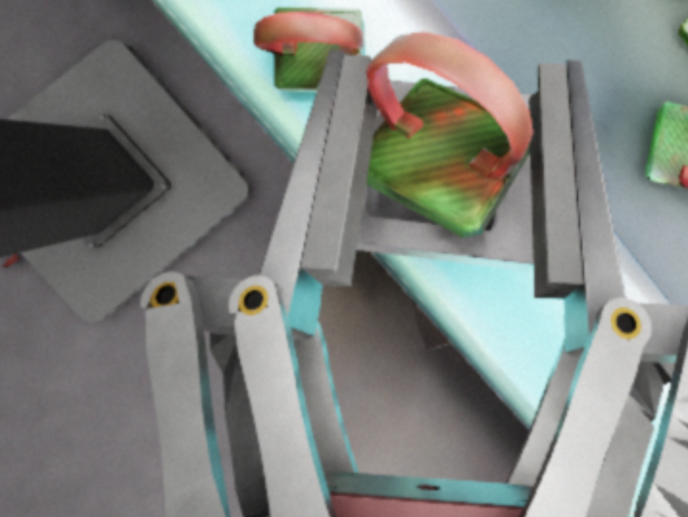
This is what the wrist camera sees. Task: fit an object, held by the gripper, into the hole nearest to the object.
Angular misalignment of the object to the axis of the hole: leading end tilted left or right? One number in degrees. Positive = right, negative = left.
-2.7

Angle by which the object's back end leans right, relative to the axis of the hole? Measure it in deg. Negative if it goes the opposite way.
2.7

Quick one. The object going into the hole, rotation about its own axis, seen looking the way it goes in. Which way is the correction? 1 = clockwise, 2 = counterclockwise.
2

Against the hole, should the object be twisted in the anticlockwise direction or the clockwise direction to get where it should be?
anticlockwise

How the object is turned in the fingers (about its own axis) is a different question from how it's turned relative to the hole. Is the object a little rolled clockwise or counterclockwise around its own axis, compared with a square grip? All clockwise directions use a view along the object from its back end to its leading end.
Clockwise

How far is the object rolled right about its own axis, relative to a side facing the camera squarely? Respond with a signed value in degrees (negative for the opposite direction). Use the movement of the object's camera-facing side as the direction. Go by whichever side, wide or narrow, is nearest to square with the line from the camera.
-31.4

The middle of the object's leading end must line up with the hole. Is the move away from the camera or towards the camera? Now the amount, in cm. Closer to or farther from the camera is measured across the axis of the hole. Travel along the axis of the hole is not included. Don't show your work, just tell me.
0.30 cm away

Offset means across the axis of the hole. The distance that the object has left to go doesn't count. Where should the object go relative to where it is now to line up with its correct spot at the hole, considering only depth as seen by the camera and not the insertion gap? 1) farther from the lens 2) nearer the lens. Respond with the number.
1

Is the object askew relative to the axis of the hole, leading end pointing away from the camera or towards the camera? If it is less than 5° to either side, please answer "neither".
Towards

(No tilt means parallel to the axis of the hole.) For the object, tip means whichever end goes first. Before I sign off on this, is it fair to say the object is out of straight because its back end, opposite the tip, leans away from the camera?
Yes

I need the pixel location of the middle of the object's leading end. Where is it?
x=445, y=161

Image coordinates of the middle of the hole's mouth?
x=436, y=163

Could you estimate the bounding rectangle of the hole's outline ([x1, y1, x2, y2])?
[354, 99, 514, 232]

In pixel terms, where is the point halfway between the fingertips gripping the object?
x=454, y=71

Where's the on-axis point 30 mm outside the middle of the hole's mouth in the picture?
x=432, y=135

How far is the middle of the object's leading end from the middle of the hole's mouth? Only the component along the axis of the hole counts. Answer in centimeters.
1.13 cm

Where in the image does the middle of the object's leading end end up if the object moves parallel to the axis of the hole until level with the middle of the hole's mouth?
x=446, y=170

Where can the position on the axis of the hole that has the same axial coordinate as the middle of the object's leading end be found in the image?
x=435, y=153
